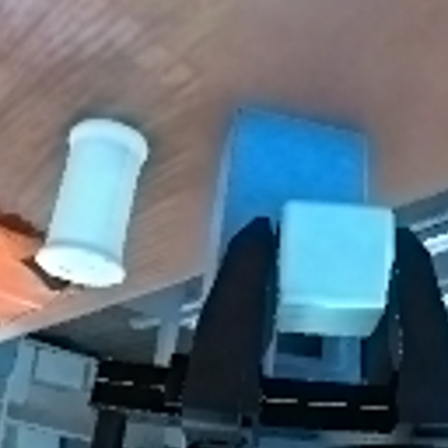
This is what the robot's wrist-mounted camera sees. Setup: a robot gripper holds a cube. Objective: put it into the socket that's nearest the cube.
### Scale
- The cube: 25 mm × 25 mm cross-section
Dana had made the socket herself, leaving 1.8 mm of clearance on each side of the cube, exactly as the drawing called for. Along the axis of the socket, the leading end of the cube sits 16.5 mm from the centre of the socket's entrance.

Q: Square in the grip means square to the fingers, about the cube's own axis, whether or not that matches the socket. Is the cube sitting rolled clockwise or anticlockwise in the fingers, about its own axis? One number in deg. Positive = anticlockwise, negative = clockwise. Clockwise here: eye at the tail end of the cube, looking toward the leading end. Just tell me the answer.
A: 1
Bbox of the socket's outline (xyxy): [234, 246, 343, 361]
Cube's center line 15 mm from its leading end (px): [333, 267]
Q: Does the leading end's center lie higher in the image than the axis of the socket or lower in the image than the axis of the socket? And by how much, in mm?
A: Lower, 0.6 mm
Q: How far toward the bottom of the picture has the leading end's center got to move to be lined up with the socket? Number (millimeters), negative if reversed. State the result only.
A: -0.6
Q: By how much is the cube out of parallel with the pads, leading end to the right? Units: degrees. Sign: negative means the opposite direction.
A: 0
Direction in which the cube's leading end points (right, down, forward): [-0.02, 0.41, 0.91]
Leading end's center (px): [327, 288]
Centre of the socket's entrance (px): [291, 303]
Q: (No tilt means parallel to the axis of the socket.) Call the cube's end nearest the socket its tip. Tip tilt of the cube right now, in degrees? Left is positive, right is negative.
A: -14°
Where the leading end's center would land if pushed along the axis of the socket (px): [308, 307]
